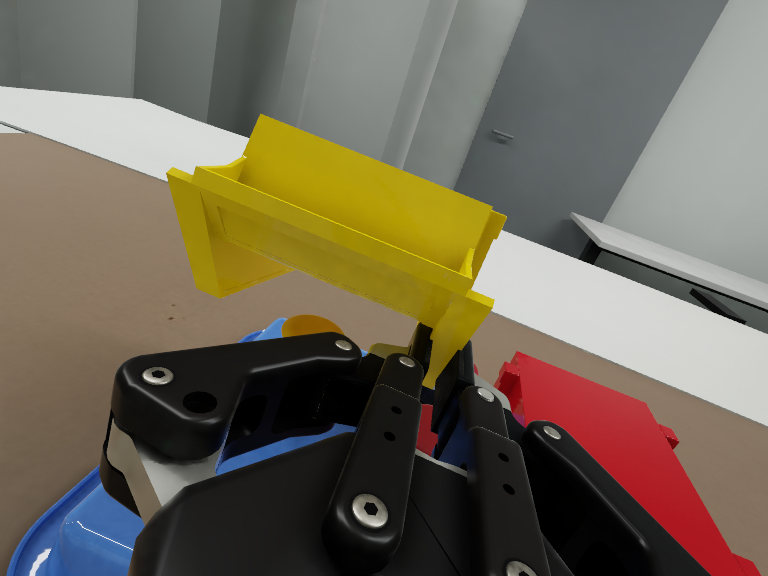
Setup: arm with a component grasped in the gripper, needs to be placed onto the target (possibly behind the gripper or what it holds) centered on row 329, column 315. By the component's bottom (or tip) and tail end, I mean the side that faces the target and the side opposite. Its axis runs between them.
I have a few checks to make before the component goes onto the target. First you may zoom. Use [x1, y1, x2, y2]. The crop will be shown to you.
[80, 70, 440, 430]
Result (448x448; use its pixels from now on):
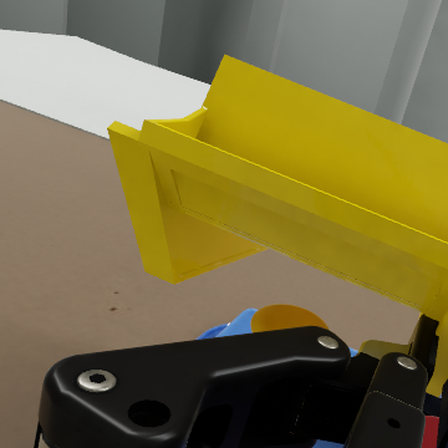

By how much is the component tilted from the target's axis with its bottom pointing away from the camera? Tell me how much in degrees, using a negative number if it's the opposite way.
-12

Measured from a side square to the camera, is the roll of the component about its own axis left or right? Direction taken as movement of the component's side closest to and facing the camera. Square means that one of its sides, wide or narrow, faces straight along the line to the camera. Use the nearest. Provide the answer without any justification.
Left

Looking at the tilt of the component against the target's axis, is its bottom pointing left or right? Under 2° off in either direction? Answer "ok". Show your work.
Bottom at (333, 290)
50 mm back along its center line: (371, 192)
If it were straight, that would be at (364, 194)
The difference has a component of 7.2 px right
At about 2.25 px/mm, that's 7.2 / 2.25 = 3.2 mm
Its tail end leans asin(3.2 / 50) = 4° that way, so its bottom points left
=> Left
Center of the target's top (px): (292, 322)
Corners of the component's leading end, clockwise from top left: (143, 272), (276, 232), (440, 301), (438, 399)
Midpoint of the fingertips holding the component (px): (442, 351)
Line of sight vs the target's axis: 57°
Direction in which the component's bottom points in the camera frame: [-0.37, 0.91, 0.21]
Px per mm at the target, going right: 2.0
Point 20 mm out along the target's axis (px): (302, 288)
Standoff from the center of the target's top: 23.5 mm
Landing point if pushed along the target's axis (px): (320, 330)
